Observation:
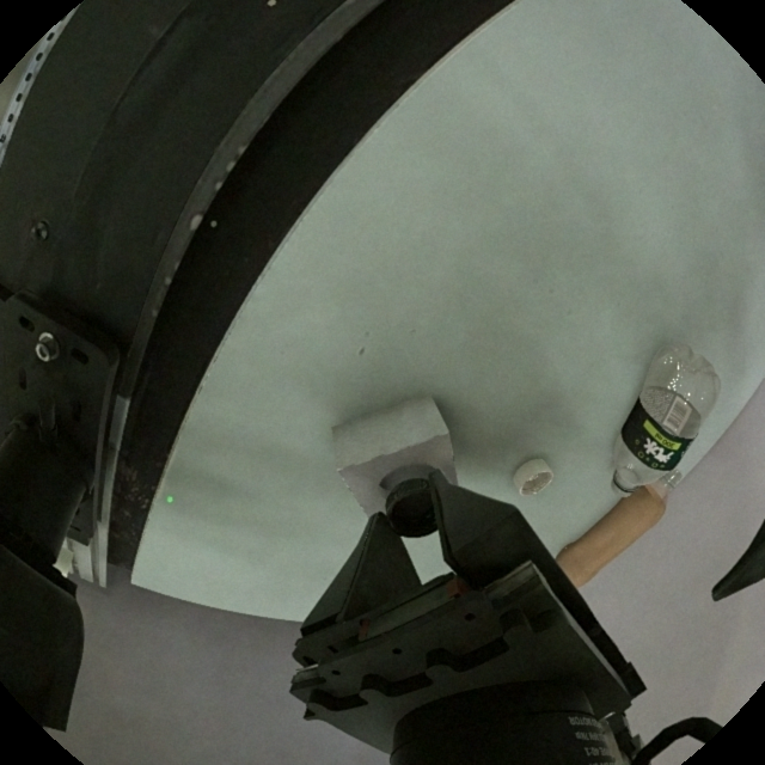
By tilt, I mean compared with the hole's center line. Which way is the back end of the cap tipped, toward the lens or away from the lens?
Toward the lens
